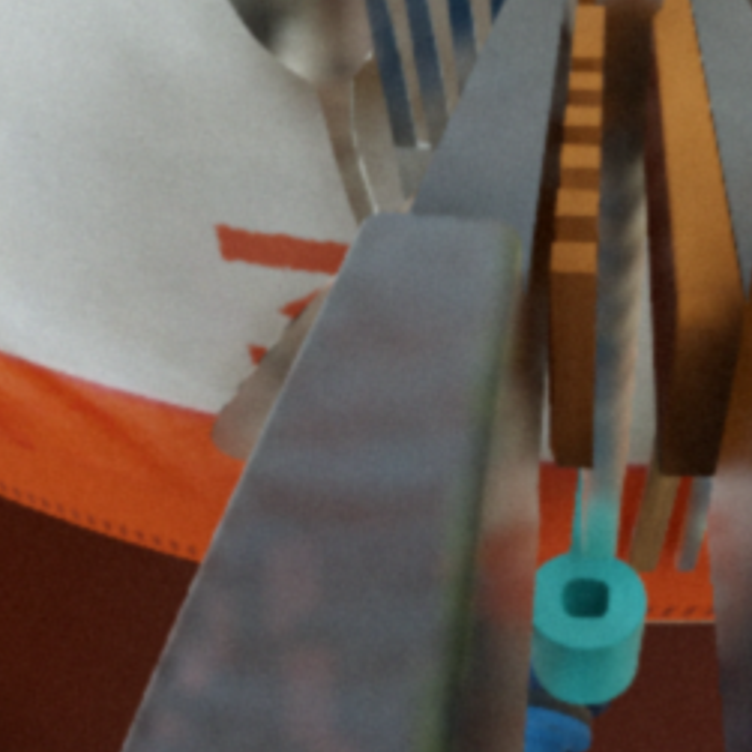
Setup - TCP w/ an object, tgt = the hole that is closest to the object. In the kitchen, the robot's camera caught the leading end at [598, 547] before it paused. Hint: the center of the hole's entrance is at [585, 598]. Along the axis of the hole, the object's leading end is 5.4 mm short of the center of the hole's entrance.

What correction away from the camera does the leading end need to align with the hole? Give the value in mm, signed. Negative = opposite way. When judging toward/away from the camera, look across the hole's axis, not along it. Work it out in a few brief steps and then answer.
Leading end at [598, 547], hole at [585, 598]
Gap along the axis ≈ 5.4 mm
Pushed straight in, it lands at [598, 562]
Its miss has a component of 36.3 px farther from the camera
Scale that way ≈ 5.33 px/mm
Offset = 36.3 / 5.33 = 6.8 mm
Answer: -6.8

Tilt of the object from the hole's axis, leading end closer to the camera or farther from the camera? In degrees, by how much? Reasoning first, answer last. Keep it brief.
Leading end at [598, 547]
50 mm back along its center line: [610, 364]
If it were straight, that would be at [608, 335]
The difference has a component of 27.0 px closer to the camera
At about 6.51 px/mm, that's 27.0 / 6.51 = 4.1 mm
Its rear end leans asin(4.1 / 50) = 5° that way, so its leading end points farther from the camera
Answer: 5° farther

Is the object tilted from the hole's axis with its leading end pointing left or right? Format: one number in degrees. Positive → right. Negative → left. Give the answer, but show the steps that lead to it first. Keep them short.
Leading end at [598, 547]
50 mm back along its center line: [610, 364]
If it were straight, that would be at [608, 335]
The difference has a component of 3.3 px right
At about 9.15 px/mm, that's 3.3 / 9.15 = 0.4 mm
Its rear end leans asin(0.4 / 50) = 0° that way
Answer: 0

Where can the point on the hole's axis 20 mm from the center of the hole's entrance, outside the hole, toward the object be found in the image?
[586, 539]

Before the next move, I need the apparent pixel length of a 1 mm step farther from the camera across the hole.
5.4

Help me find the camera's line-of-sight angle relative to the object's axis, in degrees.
24

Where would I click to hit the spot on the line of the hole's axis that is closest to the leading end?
[586, 583]
